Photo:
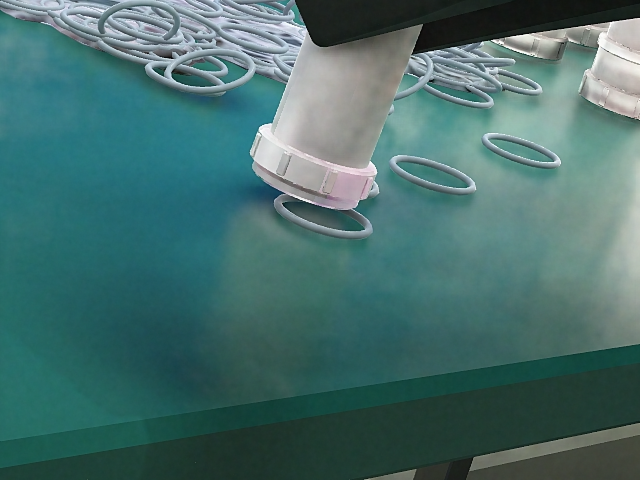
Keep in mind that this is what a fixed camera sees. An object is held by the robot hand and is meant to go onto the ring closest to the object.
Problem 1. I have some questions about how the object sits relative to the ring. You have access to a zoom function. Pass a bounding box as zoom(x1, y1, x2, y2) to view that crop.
zoom(170, 30, 440, 300)
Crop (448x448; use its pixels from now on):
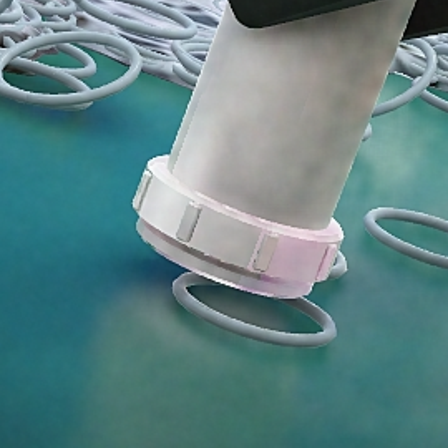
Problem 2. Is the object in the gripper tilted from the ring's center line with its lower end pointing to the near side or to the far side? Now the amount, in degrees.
Near side, 3 degrees
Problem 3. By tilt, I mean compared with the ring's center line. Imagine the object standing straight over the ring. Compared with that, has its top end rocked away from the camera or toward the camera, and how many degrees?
Away from the camera, 3 degrees.
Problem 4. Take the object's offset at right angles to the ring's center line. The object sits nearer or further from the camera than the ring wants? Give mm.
Further, 5.3 mm.
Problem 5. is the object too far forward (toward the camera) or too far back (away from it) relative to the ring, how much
too far back, 5.3 mm
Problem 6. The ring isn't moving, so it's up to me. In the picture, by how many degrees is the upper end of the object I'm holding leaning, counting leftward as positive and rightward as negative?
-4°
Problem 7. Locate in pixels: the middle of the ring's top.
(256, 303)
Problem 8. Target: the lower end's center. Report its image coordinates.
(221, 262)
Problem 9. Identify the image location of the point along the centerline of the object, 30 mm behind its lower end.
(295, 67)
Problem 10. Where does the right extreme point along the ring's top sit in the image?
(338, 328)
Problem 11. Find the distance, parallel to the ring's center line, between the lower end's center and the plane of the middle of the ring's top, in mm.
2.8 mm
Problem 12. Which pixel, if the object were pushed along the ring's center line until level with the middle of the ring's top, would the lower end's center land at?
(216, 279)
